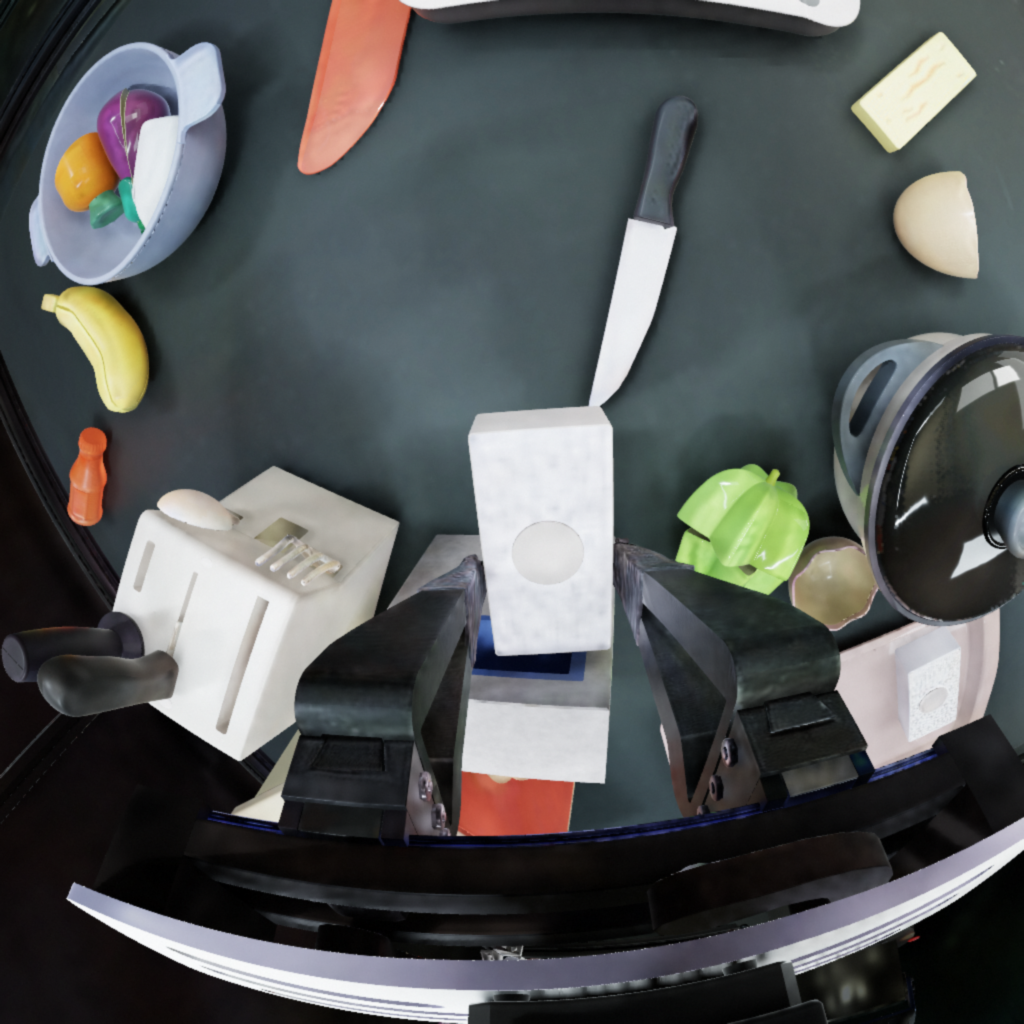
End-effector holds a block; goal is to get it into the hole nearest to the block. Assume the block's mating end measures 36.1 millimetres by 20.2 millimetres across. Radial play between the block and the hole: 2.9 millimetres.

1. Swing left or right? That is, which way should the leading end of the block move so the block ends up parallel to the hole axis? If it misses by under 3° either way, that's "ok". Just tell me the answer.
ok
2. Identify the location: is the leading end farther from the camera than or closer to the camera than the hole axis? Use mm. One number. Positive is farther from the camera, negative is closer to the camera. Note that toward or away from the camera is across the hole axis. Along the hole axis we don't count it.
-2.8
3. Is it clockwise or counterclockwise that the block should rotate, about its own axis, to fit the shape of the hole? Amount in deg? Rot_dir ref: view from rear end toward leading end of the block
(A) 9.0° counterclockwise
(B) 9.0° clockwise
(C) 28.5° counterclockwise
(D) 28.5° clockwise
B
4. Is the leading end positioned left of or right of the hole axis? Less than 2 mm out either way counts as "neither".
right
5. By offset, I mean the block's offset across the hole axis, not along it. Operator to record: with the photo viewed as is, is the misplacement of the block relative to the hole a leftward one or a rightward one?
Rightward
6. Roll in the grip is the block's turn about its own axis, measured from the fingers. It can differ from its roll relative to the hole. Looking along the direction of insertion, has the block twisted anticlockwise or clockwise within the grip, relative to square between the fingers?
clockwise
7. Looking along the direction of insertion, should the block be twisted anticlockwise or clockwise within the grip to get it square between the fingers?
anticlockwise
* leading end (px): (552, 633)
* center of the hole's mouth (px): (510, 644)
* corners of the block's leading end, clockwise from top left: (498, 618), (603, 612), (611, 649), (495, 656)
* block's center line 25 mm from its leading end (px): (548, 569)
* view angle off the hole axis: 50.6°
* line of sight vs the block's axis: 51.3°
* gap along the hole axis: 5.4 mm
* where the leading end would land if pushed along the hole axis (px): (552, 646)
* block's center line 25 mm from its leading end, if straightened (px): (548, 568)
